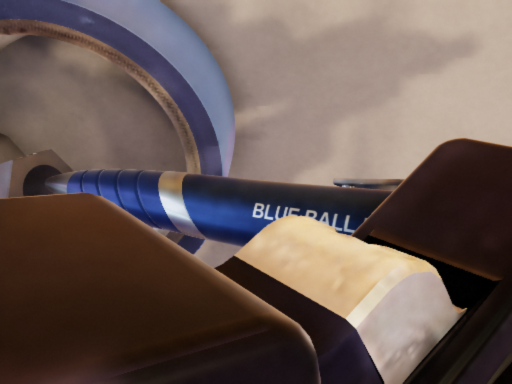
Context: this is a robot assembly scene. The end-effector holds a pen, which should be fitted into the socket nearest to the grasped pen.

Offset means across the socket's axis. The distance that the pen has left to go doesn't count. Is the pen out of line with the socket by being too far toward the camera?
No
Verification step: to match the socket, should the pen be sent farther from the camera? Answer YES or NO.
NO
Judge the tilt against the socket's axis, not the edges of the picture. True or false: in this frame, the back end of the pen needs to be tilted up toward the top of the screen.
True
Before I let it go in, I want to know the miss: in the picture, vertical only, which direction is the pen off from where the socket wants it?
Up
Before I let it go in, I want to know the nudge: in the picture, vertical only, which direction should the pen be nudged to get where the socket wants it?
Down
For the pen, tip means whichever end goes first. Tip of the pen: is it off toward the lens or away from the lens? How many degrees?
Away from the lens, 5°
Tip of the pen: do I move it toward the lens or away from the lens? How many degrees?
Toward the lens, 5°
